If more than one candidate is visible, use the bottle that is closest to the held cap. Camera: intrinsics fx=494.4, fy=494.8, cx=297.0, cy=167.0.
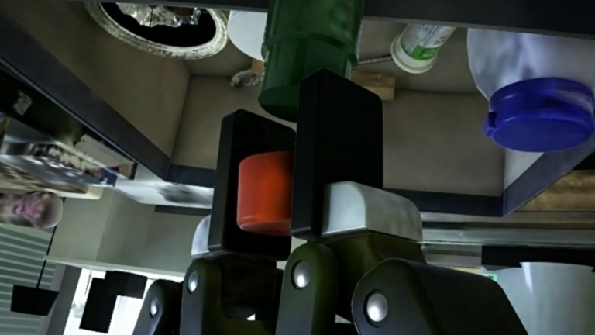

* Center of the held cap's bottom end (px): (292, 166)
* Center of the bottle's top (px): (301, 106)
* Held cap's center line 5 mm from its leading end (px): (292, 186)
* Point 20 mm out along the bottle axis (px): (290, 181)
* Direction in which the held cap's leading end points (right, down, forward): [0.02, -0.96, 0.27]
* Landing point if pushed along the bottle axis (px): (302, 106)
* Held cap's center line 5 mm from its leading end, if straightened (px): (289, 186)
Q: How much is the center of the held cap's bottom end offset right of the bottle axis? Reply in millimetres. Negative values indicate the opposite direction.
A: 0
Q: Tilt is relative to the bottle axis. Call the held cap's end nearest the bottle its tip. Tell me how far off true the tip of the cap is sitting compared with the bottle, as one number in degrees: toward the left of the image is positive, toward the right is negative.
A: 8°
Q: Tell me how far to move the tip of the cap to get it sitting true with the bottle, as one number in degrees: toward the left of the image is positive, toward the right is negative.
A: -8°
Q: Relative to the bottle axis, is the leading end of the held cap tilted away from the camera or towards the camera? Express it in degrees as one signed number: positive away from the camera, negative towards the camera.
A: -2
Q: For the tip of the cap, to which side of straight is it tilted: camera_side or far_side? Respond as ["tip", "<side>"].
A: ["tip", "camera_side"]
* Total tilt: 8 degrees
